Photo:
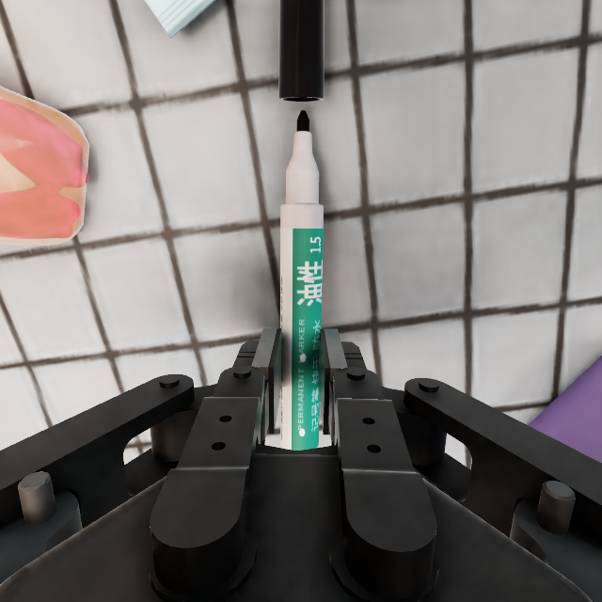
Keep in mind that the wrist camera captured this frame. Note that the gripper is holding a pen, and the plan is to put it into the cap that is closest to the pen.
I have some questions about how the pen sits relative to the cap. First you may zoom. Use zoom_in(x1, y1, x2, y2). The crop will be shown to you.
zoom_in(250, 80, 370, 200)
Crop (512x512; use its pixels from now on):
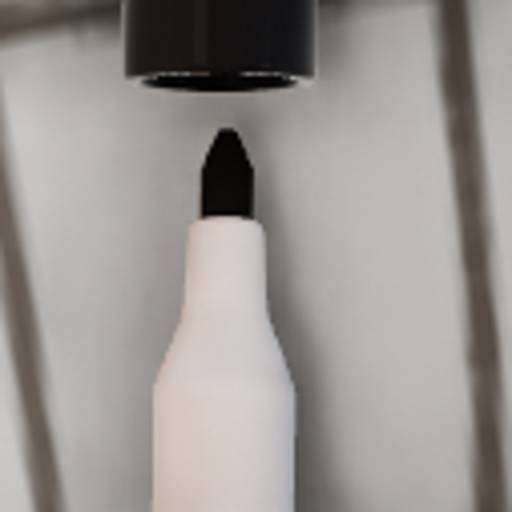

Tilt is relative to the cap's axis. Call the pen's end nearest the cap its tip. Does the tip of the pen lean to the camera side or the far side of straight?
It leans to the far side, by 10°.

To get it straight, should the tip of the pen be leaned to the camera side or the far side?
Lean it 10° to the camera side.

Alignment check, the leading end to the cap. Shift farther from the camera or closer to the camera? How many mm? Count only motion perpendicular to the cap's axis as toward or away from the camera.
Hard to tell from this view: somewhere between 10.0 mm closer and 2.0 mm farther. I'd look again from closer, or from another side.

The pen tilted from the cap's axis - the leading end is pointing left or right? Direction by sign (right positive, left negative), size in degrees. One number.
0
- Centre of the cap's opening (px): (219, 83)
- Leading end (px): (227, 131)
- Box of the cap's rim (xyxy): [143, 74, 296, 91]
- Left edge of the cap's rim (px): (142, 82)
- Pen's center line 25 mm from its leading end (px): (223, 453)
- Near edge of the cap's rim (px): (219, 74)
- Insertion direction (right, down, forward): [0.00, -0.94, -0.34]
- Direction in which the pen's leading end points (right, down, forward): [0.01, -0.99, -0.17]
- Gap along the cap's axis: 3.3 mm
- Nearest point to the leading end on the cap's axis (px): (219, 128)
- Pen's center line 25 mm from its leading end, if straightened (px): (226, 453)
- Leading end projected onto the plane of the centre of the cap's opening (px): (227, 86)
